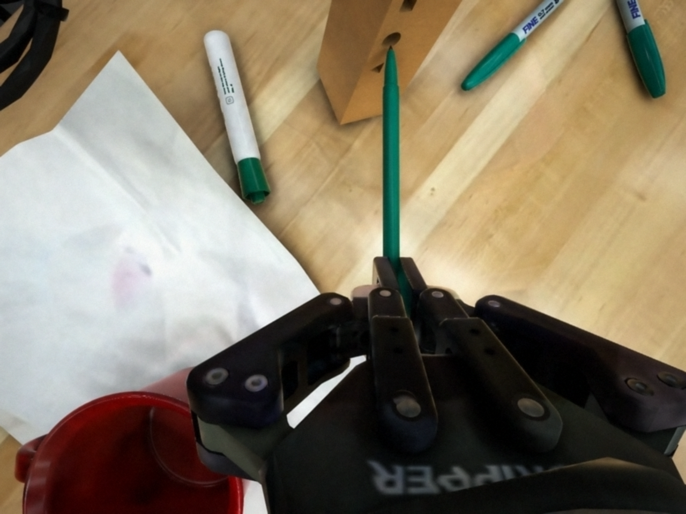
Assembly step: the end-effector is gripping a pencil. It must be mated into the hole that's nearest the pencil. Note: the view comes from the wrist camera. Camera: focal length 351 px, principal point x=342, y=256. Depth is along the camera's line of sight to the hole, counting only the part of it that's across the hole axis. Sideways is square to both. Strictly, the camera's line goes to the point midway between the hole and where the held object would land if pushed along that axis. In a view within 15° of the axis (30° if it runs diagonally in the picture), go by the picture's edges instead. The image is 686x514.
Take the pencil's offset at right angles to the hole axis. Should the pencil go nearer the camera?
Yes
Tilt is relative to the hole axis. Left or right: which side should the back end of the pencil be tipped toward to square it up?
Right
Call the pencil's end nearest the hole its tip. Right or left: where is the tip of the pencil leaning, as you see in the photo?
right
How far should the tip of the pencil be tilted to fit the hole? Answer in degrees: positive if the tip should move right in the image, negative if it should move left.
-21°
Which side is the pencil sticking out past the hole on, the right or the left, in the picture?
left
